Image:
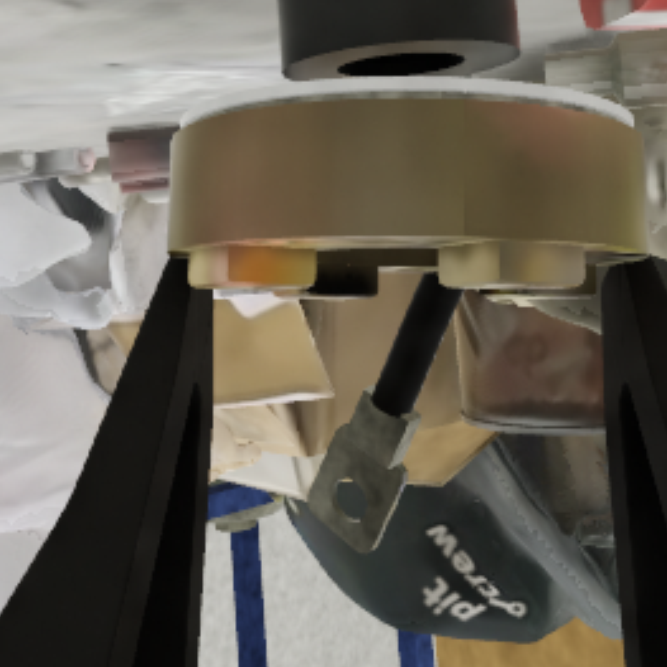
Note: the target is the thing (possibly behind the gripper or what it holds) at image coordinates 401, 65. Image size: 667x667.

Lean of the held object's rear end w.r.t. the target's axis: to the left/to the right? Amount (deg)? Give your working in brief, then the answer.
Leading end at (404, 129)
50 mm back along its center line: (405, 582)
If it were straight, that would be at (442, 572)
The difference has a component of 36.9 px to the left
At about 9.08 px/mm, that's 36.9 / 9.08 = 4.1 mm
Its rear end leans asin(4.1 / 50) = 5° that way, so its leading end points to the right
Answer: left, 5 deg

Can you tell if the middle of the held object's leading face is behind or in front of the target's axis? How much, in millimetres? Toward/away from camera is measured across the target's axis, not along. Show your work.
Leading end at (404, 129), target at (401, 65)
Gap along the axis ≈ 6.0 mm
Pushed straight on, it lands at (400, 79)
Its miss has a component of 14.2 px away from the viewer
Scale that way ≈ 1.46 px/mm
Offset = 14.2 / 1.46 = 9.7 mm
Answer: behind, 9.7 mm

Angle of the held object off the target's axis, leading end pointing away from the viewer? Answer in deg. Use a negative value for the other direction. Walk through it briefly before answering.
If it were straight, the held object would be seen about 84° from end-on
It's seen about 79° from end-on
Its rear end leans 84 - 79 = 5° toward the viewer, so its leading end points away from the viewer
Answer: +5
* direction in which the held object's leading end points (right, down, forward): [0.01, -0.98, 0.19]
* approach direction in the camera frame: [-0.08, -0.99, 0.11]
